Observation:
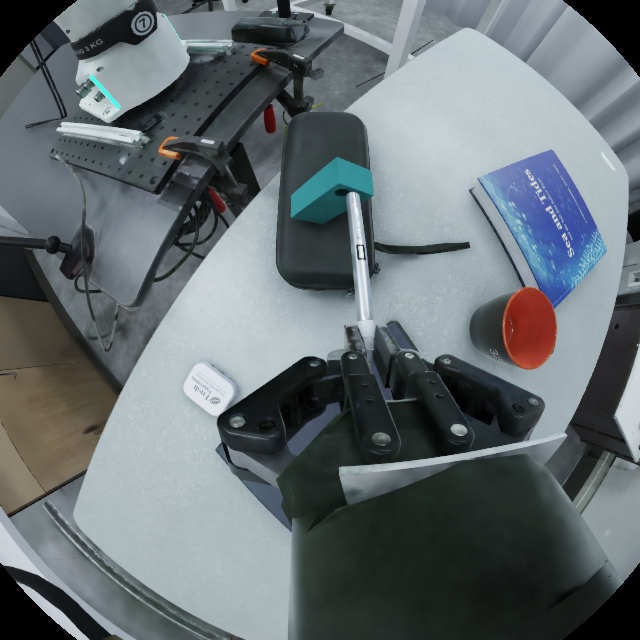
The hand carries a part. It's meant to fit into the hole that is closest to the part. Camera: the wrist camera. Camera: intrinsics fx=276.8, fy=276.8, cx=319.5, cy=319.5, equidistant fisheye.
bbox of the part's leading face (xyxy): [345, 191, 359, 199]
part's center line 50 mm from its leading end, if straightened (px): [356, 257]
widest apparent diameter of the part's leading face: 13 px
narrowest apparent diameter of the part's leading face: 8 px
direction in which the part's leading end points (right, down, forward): [-0.04, -0.97, 0.24]
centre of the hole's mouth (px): [342, 192]
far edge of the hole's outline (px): [342, 196]
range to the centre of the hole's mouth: 22.5 cm
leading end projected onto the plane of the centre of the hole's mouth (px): [351, 189]
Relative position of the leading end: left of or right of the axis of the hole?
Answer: right
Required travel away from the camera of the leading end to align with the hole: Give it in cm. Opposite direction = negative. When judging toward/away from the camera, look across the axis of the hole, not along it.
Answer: 0.50
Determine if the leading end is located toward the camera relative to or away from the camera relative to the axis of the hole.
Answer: toward
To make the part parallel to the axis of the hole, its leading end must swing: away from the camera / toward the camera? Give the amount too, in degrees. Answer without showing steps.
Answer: toward, 11°
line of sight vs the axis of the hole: 61°
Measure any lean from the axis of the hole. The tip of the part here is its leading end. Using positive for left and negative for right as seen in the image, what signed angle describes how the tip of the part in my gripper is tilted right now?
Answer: 2°
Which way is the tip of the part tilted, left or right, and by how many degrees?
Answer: Left, 2 degrees
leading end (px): [352, 195]
